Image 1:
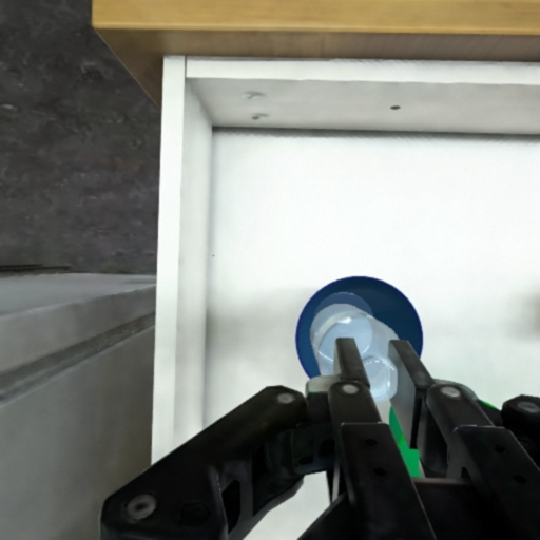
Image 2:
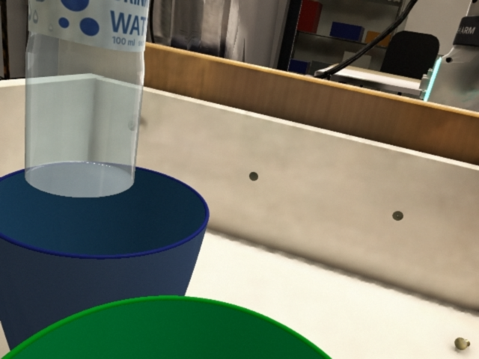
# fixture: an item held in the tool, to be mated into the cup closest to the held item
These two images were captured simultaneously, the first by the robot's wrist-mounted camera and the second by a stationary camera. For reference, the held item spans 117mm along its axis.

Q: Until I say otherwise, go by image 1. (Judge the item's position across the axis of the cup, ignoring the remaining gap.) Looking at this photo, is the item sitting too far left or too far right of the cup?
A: It's sitting too far left.
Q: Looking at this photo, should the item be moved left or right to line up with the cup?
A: It should be moved right.
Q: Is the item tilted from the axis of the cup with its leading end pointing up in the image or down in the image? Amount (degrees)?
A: Down, 1 degree
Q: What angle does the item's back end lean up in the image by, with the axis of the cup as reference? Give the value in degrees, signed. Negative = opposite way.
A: 1
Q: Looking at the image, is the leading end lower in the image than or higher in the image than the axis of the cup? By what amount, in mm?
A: Higher, 3.7 mm
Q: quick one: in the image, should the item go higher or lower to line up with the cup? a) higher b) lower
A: b
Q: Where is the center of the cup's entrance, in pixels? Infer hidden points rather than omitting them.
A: (359, 339)
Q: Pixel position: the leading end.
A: (341, 334)
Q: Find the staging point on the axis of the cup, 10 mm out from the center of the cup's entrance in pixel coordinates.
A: (361, 342)
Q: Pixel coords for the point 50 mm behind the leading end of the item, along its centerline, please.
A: (351, 348)
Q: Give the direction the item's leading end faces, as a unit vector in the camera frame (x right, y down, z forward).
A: [0.05, 0.00, 1.00]
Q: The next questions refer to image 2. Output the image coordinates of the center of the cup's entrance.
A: (102, 198)
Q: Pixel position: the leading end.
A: (81, 179)
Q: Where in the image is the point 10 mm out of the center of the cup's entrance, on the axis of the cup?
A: (104, 172)
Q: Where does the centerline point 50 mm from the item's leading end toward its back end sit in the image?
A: (88, 40)
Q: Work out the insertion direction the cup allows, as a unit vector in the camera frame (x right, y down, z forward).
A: [-0.18, 0.92, 0.34]
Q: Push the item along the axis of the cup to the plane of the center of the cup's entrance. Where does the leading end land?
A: (81, 187)
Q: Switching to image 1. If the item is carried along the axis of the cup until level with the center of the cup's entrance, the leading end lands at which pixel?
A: (340, 333)
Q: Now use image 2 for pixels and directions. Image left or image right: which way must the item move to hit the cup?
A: Image right
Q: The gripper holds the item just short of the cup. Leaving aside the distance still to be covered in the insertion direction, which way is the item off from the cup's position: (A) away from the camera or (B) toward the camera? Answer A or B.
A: A
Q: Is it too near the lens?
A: No
